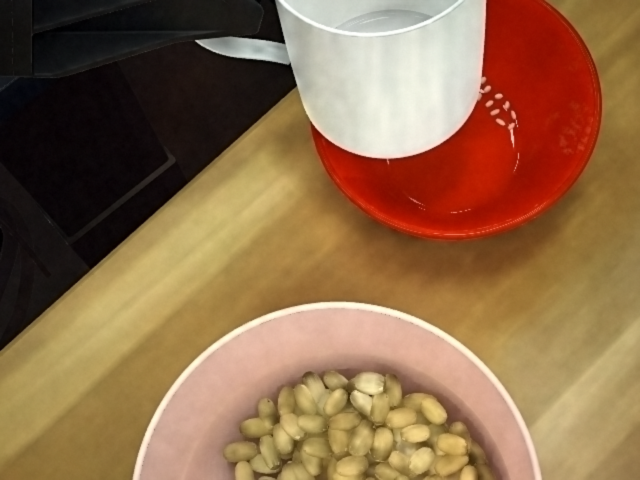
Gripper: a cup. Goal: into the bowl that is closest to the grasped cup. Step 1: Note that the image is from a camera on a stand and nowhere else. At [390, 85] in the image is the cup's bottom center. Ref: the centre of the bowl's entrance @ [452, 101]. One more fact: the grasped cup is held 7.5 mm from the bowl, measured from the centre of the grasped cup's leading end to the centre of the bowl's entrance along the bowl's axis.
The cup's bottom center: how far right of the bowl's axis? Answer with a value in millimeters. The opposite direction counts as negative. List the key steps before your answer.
Bottom at [390, 85], bowl at [452, 101]
Gap along the axis ≈ 7.5 mm
Pushed straight in, it lands at [391, 94]
Its miss has a component of 60.6 px left
Scale that way ≈ 2.64 px/mm
Offset = 60.6 / 2.64 = 23.0 mm
Answer: -23.0

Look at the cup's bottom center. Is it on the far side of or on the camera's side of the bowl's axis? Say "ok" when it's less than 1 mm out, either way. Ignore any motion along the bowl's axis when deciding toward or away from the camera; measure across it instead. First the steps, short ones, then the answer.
Bottom at [390, 85], bowl at [452, 101]
Gap along the axis ≈ 7.5 mm
Pushed straight in, it lands at [391, 94]
Its miss has a component of 10.0 px away from the camera
Scale that way ≈ 2.34 px/mm
Offset = 10.0 / 2.34 = 4.3 mm
Answer: Far side

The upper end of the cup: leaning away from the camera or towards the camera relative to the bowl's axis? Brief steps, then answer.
Bottom at [390, 85]
50 mm back along its center line: [381, 1]
If it were straight, that would be at [383, 13]
The difference has a component of 13.0 px away from the camera
At about 2.57 px/mm, that's 13.0 / 2.57 = 5.1 mm
Its upper end leans asin(5.1 / 50) = 6° that way, so its bottom points towards the camera
Answer: Away

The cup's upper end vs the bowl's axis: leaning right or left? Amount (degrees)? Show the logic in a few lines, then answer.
Bottom at [390, 85]
50 mm back along its center line: [381, 1]
If it were straight, that would be at [383, 13]
The difference has a component of 1.2 px left
At about 2.99 px/mm, that's 1.2 / 2.99 = 0.4 mm
Its upper end leans asin(0.4 / 50) = 0° that way
Answer: 0°

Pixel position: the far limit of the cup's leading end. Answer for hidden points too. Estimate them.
[388, 15]

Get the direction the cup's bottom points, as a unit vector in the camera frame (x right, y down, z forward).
[0.11, 0.44, 0.89]

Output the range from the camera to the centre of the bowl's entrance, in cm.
43.0 cm

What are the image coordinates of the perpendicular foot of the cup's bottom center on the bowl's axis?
[452, 91]
